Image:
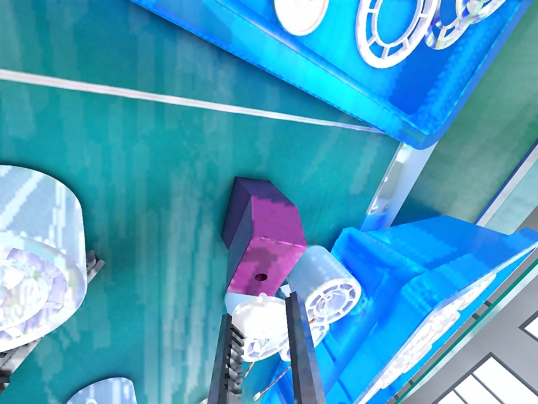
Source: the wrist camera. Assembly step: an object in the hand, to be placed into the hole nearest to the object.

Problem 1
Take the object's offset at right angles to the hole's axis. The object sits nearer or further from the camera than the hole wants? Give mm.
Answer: Further, 1.9 mm.

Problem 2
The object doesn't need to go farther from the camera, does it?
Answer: No, it doesn't.

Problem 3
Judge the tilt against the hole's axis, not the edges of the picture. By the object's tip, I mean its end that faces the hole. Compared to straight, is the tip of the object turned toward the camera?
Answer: No
